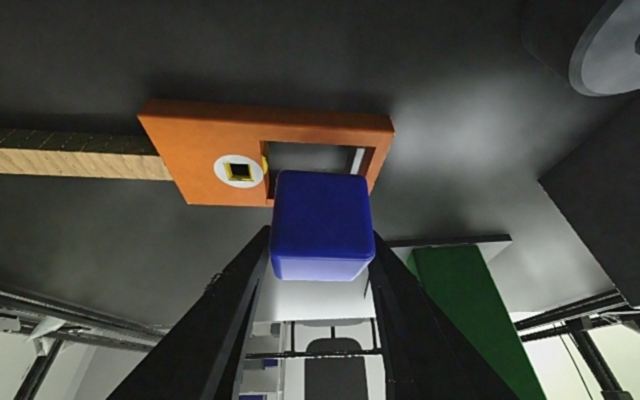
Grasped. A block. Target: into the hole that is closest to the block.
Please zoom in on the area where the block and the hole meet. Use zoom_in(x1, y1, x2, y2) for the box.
zoom_in(200, 120, 430, 350)
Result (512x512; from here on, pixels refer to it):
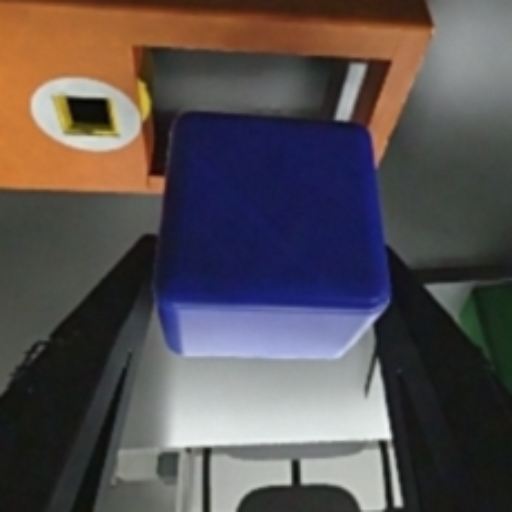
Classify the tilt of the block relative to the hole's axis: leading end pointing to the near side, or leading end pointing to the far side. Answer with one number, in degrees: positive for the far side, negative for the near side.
-5
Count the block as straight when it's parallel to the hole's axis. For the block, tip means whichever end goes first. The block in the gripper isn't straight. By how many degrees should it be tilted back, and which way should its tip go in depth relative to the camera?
5°, tip away from the camera
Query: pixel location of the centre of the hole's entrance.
(255, 124)
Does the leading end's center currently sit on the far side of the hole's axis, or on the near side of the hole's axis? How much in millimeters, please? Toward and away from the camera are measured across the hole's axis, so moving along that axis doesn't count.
0.0 mm
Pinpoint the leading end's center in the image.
(265, 161)
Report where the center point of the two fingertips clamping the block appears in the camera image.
(263, 243)
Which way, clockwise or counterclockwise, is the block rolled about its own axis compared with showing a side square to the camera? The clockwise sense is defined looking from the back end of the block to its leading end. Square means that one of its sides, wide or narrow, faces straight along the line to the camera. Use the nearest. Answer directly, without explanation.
Clockwise
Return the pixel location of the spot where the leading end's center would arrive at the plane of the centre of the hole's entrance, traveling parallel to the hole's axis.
(264, 124)
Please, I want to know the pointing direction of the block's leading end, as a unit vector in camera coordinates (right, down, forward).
[0.00, -0.85, 0.52]
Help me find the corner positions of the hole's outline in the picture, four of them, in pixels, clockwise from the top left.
(130, 45), (390, 60), (346, 183), (147, 175)
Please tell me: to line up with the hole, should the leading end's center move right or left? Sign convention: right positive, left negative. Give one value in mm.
-2.3
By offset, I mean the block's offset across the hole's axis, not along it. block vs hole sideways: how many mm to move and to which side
2.3 mm, left
